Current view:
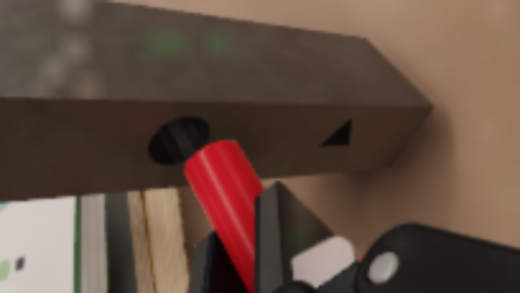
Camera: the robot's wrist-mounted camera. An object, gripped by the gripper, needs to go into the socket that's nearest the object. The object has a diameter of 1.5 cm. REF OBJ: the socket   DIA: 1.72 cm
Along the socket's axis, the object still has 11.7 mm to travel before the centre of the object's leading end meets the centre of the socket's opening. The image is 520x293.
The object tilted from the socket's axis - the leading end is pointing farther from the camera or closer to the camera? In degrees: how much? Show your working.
If it were straight, the object would be seen about 53° from end-on
It's seen about 65° from end-on
Its tail end leans 65 - 53 = 12° farther from the camera, so its leading end points closer to the camera
So: Closer, 12 deg
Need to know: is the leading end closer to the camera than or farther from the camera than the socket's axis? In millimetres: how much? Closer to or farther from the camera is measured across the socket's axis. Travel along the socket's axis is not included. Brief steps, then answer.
Leading end at (210, 156), socket at (179, 141)
Gap along the axis ≈ 11.7 mm
Pushed straight in, it lands at (191, 125)
Its miss has a component of 8.0 px closer to the camera
Scale that way ≈ 2.46 px/mm
Offset = 8.0 / 2.46 = 3.3 mm
So: Closer, 3.3 mm
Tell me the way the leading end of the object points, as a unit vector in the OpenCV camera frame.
[-0.50, -0.77, 0.40]
